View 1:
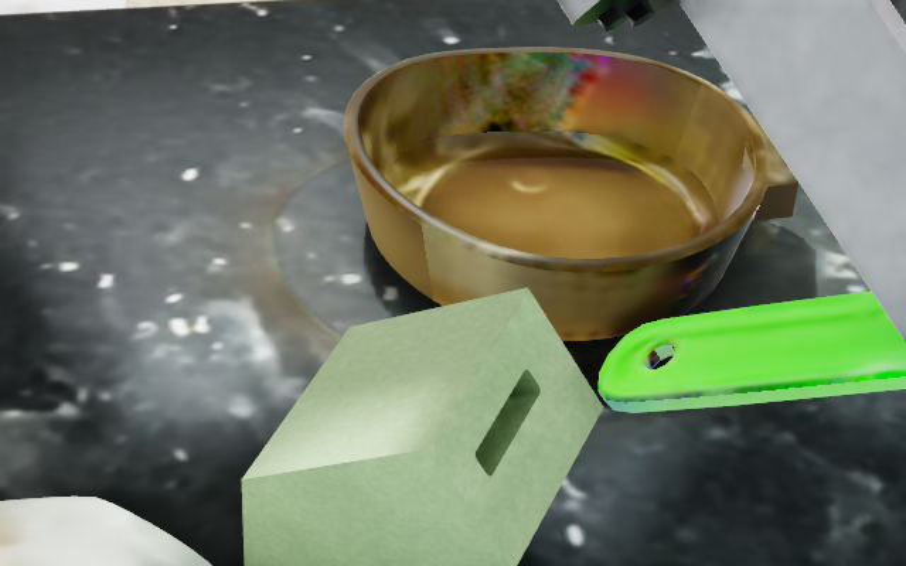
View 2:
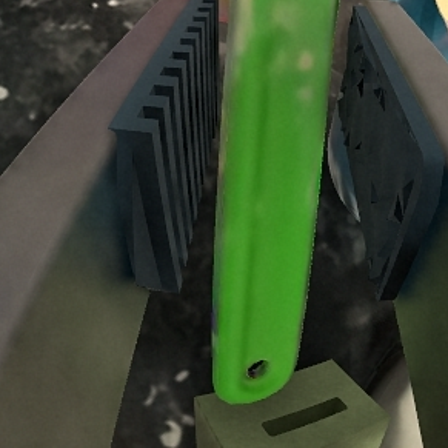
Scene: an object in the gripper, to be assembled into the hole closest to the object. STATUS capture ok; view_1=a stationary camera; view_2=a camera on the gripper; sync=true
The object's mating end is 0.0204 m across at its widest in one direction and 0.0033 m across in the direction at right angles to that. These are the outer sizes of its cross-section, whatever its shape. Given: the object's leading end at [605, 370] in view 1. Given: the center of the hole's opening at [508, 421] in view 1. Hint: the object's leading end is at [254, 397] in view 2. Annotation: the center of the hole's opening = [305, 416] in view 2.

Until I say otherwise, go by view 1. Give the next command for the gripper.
Tilt the object's rear end 3° up in the image, pivoting on its leading end. Roll it 5° clockwise, as seen from its rear end. Move the object 6 mm down in the image and 12 mm towards the camera. Then push it straight in.

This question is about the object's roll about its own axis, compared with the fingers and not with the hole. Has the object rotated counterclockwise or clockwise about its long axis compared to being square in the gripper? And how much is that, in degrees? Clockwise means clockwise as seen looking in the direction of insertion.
33° counterclockwise
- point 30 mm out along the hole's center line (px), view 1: [657, 396]
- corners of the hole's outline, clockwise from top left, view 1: [526, 366], [541, 390], [489, 479], [473, 455]
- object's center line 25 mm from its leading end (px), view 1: [734, 356]
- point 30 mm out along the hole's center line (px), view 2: [320, 339]
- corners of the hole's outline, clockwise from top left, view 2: [259, 423], [337, 396], [349, 408], [269, 437]
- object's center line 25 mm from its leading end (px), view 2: [261, 319]
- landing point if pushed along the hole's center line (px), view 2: [251, 425]
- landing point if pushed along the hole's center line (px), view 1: [546, 381]

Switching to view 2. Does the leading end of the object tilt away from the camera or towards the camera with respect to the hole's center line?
towards

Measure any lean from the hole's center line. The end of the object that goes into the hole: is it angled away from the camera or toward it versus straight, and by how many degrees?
Toward the camera, 3°
